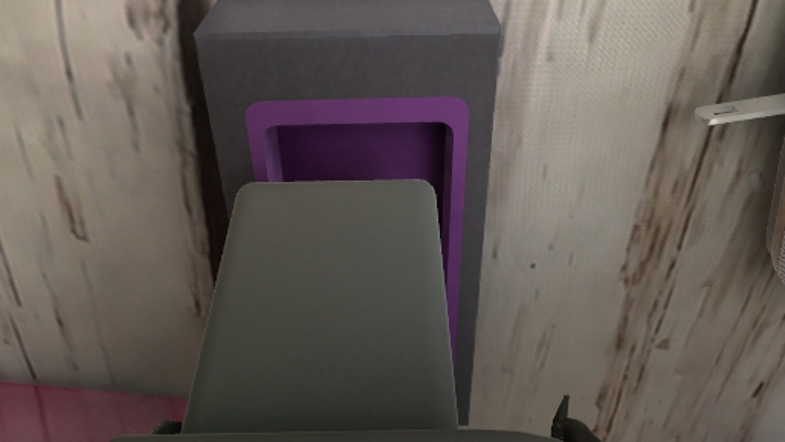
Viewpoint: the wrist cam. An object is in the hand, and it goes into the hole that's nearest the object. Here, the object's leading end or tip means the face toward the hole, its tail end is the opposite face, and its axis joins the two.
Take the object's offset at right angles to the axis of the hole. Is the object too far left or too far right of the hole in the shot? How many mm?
Left, 3.5 mm

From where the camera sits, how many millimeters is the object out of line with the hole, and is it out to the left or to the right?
3.5 mm, to the left

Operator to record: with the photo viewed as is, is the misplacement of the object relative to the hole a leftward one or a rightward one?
Leftward

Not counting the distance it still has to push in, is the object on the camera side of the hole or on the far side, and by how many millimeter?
On the camera side, 1.7 mm.

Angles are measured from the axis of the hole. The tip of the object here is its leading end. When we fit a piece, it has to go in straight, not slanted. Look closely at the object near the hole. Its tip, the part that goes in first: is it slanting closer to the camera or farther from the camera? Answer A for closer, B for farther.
A
